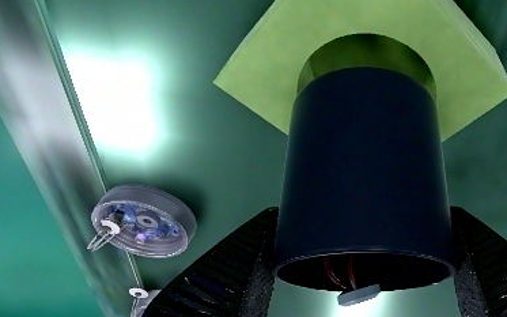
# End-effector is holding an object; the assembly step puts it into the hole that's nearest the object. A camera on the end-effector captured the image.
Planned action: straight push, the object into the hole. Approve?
No. Swing the object's back end 4 deg left and 19 deg closer to the camera, pivoting on its leading end. Shift the object 0.7 mm closer to the camera. Then push it straight in.
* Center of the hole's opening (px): [366, 99]
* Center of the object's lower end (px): [365, 113]
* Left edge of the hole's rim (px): [296, 92]
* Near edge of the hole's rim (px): [373, 33]
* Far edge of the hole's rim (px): [361, 152]
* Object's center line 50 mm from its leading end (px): [364, 223]
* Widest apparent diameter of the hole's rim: 140 px
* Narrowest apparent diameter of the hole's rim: 119 px
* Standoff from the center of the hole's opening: 10.2 mm
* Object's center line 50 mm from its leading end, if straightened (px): [356, 198]
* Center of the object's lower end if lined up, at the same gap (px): [365, 112]
